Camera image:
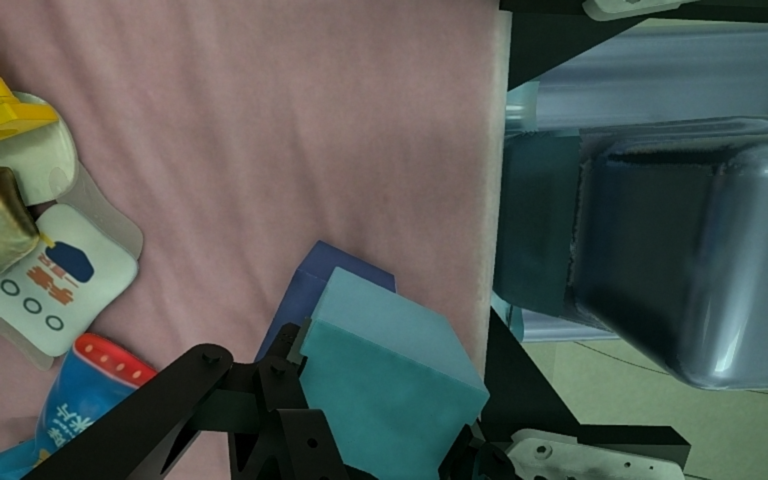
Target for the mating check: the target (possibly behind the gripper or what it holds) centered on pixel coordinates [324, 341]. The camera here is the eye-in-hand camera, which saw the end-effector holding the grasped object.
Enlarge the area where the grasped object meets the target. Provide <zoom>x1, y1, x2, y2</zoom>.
<zoom>170, 50, 600, 480</zoom>
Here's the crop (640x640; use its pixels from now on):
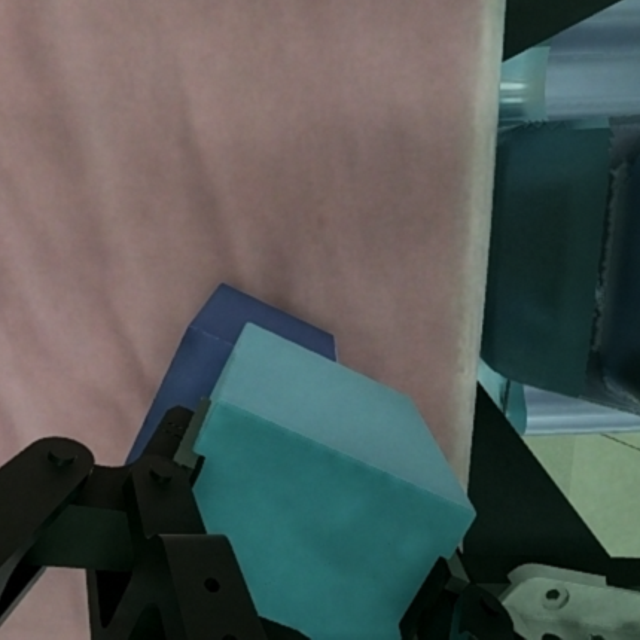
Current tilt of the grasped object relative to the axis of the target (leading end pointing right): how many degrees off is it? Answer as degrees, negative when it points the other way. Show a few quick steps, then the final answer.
Leading end at (290, 436)
50 mm back along its center line: (289, 522)
If it were straight, that would be at (283, 532)
The difference has a component of 4.2 px right
At about 3.43 px/mm, that's 4.2 / 3.43 = 1.2 mm
Its tail end leans asin(1.2 / 50) = 1° that way, so its leading end points left
So: -1
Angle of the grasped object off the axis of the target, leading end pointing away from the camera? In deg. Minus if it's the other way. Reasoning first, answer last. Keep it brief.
If it were straight, the grasped object would be seen about 32° from end-on
It's seen about 28° from end-on
Its tail end leans 32 - 28 = 4° closer to the camera, so its leading end points farther from the camera
So: 4
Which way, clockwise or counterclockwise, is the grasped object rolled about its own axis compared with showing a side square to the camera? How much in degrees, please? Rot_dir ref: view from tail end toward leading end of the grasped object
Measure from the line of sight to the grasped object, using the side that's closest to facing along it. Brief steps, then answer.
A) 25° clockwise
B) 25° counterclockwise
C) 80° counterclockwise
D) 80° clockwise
Across its leading end, its midline runs from (208, 400) to (369, 471)
Square to the camera, that would run from (199, 436) to (380, 436)
So it's rolled about 25° clockwise
So: A
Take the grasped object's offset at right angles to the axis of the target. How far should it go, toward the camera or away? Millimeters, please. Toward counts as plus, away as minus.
-7.5 mm
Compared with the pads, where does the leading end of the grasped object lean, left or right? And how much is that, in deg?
0°
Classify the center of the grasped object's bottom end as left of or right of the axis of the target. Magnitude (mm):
24.1 mm right
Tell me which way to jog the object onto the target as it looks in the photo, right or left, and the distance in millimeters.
Left, 24.1 millimeters
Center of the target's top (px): (229, 433)
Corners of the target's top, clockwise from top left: (187, 323), (343, 395), (267, 530), (120, 470)
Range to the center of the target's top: 20.6 cm
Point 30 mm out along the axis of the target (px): (215, 481)
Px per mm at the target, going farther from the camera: 2.2
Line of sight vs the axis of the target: 33°
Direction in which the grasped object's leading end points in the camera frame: [-0.05, -0.18, 0.98]
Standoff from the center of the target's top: 6.3 mm
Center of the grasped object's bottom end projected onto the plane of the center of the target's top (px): (291, 427)
